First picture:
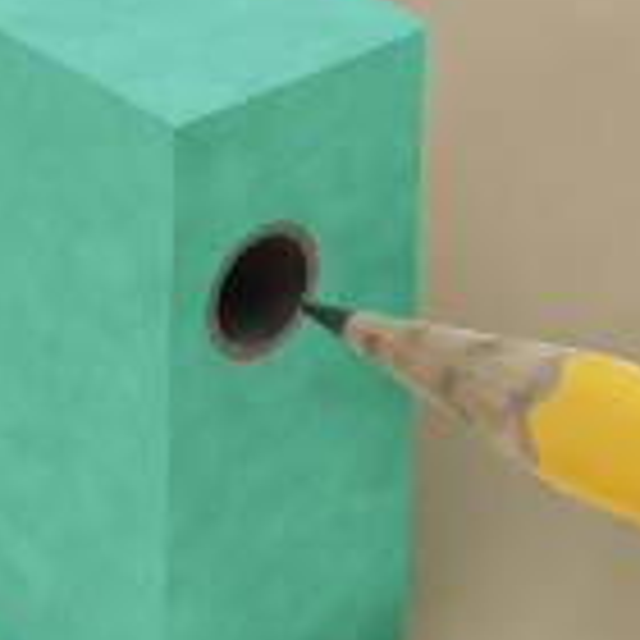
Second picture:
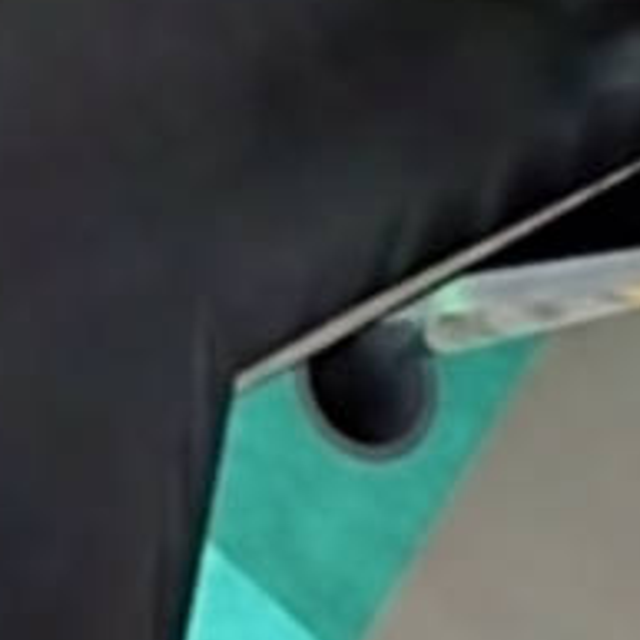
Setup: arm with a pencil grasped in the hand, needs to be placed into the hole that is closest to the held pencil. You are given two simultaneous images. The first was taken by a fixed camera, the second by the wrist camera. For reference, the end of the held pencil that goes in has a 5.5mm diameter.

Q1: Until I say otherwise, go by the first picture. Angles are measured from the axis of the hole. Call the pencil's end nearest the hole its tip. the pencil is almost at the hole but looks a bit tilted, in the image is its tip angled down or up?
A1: its tip is angled down.
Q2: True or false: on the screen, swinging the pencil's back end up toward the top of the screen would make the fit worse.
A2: True
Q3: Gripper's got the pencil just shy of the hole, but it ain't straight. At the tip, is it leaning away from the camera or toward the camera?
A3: Away
